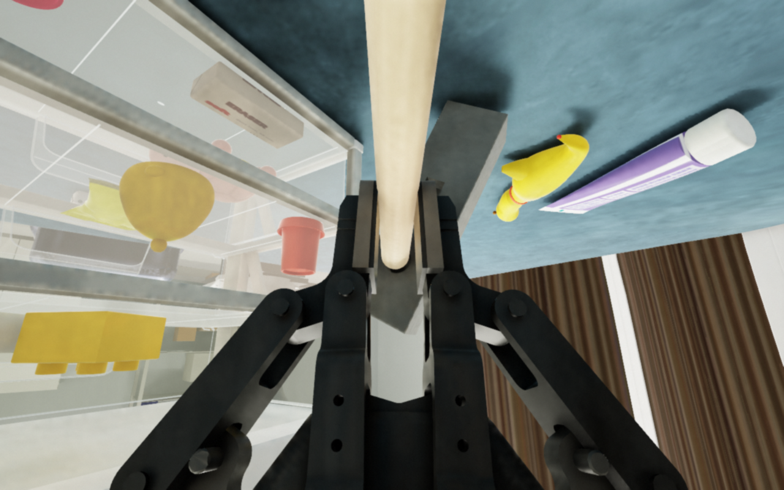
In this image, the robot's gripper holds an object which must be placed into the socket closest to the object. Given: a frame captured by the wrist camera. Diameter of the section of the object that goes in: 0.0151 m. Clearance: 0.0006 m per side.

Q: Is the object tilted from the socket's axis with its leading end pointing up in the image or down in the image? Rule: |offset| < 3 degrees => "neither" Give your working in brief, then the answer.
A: Leading end at (395, 257)
50 mm back along its center line: (396, 214)
If it were straight, that would be at (363, 228)
The difference has a component of 13.0 px up in the image
At about 2.26 px/mm, that's 13.0 / 2.26 = 5.8 mm
Its back end leans asin(5.8 / 50) = 7° that way, so its leading end points down in the image
=> Down
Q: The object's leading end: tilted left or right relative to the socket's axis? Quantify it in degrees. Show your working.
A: Leading end at (395, 257)
50 mm back along its center line: (396, 214)
If it were straight, that would be at (363, 228)
The difference has a component of 31.2 px right
At about 2.31 px/mm, that's 31.2 / 2.31 = 13.5 mm
Its back end leans asin(13.5 / 50) = 16° that way, so its leading end points left
=> Left, 16 degrees
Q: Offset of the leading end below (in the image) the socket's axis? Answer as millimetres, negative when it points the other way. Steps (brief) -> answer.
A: Leading end at (395, 257), socket at (396, 258)
Gap along the axis ≈ 4.1 mm
Pushed straight in, it lands at (396, 259)
Its miss has a component of 0.4 px down in the image
Scale that way ≈ 1.71 px/mm
Offset = 0.4 / 1.71 = 0.2 mm
=> +0.2
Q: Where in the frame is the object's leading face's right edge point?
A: (408, 257)
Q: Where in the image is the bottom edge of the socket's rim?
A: (396, 273)
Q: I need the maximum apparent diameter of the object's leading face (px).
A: 26 px
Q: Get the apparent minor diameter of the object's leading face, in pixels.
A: 24 px
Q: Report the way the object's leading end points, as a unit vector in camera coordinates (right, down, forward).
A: [0.00, 0.40, 0.92]
